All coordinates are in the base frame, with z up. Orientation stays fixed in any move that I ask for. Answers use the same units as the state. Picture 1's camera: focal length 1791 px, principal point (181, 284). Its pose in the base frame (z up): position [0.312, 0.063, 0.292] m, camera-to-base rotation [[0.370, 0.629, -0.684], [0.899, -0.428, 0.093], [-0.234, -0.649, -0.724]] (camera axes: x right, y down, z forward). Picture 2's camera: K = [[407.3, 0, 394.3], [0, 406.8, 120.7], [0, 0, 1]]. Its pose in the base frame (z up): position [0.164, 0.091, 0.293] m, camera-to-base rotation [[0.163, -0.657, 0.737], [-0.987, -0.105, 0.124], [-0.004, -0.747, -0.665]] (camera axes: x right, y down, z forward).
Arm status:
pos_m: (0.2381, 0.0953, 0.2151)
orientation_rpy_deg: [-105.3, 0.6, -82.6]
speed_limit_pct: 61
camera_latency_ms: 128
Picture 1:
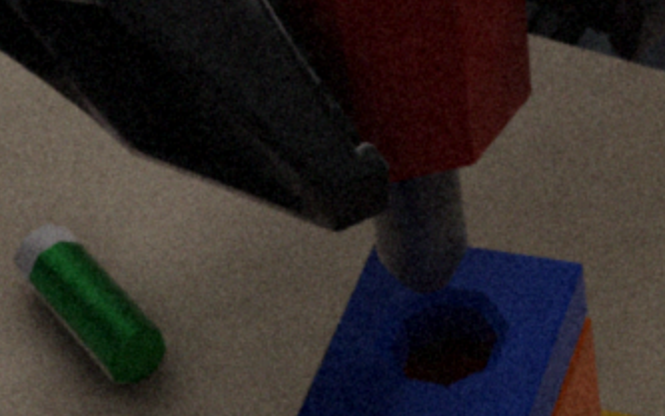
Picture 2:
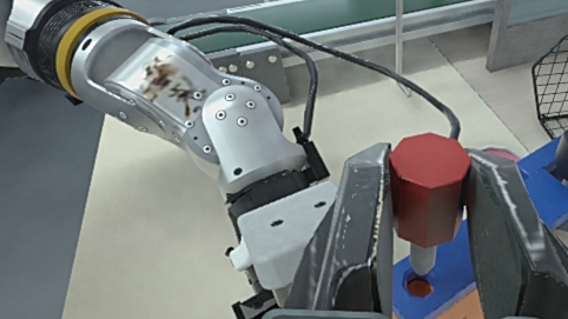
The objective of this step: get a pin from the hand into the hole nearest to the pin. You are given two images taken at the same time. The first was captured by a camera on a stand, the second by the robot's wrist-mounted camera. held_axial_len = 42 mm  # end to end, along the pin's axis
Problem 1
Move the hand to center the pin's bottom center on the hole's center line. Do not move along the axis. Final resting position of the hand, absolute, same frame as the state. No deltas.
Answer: (0.2382, 0.0955, 0.2151)
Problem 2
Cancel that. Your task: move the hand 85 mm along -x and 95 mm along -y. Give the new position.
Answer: (0.1531, 0.0003, 0.2151)
